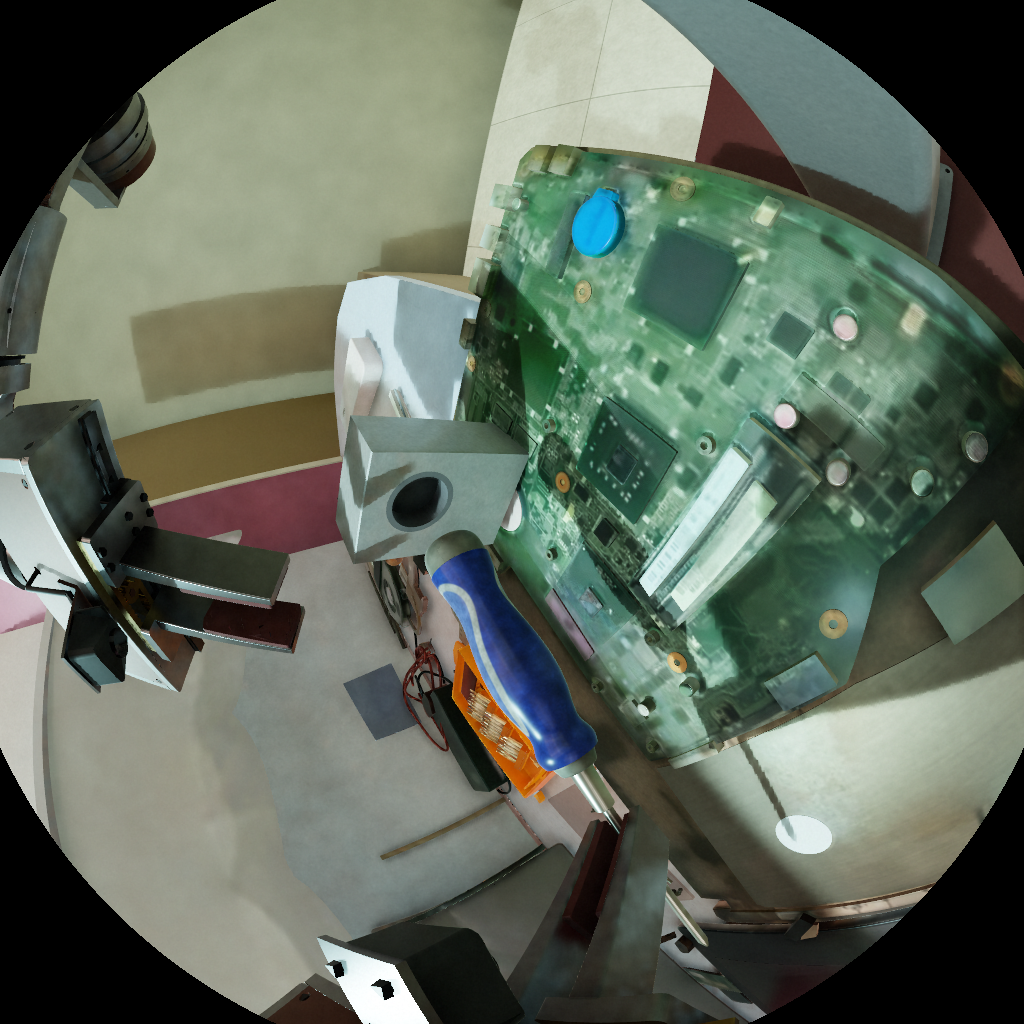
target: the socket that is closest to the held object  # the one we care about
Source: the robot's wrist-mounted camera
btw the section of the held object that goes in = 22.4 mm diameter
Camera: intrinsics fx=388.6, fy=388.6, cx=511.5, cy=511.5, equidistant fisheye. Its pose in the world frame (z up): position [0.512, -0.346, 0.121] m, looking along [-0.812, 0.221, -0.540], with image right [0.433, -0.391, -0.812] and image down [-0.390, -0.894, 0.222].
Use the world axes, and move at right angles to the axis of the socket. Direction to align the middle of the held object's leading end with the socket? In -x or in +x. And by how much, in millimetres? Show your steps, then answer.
Move right ≈ 0.1 mm, along [0.42, 0.23, -0.87]
Move away from the camera ≈ -0.1 mm, along [-0.77, -0.42, -0.48]
x: 0.1 × 0.42 + -0.1 × -0.77 = 0.1 mm
So: +x, 0.1 mm
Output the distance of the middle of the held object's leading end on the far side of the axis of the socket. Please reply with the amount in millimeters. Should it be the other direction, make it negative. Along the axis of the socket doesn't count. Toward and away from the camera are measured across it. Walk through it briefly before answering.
Leading end at (445, 539), socket at (420, 503)
Gap along the axis ≈ 23.4 mm
Pushed straight in, it lands at (420, 503)
Its miss has a component of 0.2 px away from the camera
Scale that way ≈ 1.73 px/mm
Offset = 0.2 / 1.73 = 0.1 mm
So: 0.1
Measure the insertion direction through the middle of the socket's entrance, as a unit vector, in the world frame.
[-0.48, 0.87, 0.00]
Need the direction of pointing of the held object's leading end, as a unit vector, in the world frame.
[-0.23, 0.97, 0.02]
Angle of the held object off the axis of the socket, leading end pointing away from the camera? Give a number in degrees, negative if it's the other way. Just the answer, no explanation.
-14
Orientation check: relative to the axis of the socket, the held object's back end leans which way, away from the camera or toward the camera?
away
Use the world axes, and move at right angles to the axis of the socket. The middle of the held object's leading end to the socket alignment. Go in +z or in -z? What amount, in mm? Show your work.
Move right ≈ 0.1 mm, along [0.42, 0.23, -0.87]
Move away from the camera ≈ -0.1 mm, along [-0.77, -0.42, -0.48]
z: 0.1 × -0.87 + -0.1 × -0.48 = 0.0 mm
So: 0.0 mm
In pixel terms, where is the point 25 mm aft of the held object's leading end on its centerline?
(477, 597)
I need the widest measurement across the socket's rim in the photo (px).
61 px
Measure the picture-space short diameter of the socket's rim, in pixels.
44 px
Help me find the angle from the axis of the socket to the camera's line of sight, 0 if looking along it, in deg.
45°
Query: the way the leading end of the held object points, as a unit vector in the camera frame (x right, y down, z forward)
[-0.50, -0.78, 0.39]
